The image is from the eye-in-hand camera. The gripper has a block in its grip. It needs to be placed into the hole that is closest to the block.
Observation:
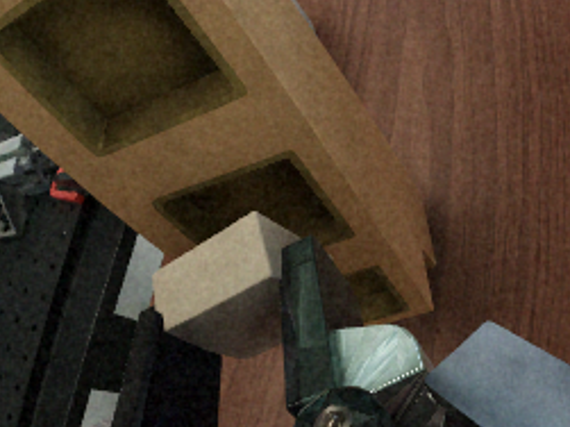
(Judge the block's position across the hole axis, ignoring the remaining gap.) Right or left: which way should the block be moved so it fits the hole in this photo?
right

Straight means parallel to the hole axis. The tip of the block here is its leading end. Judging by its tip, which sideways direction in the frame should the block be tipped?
Right

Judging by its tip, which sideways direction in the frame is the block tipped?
Left

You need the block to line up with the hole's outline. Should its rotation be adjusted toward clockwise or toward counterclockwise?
It should be adjusted toward clockwise.
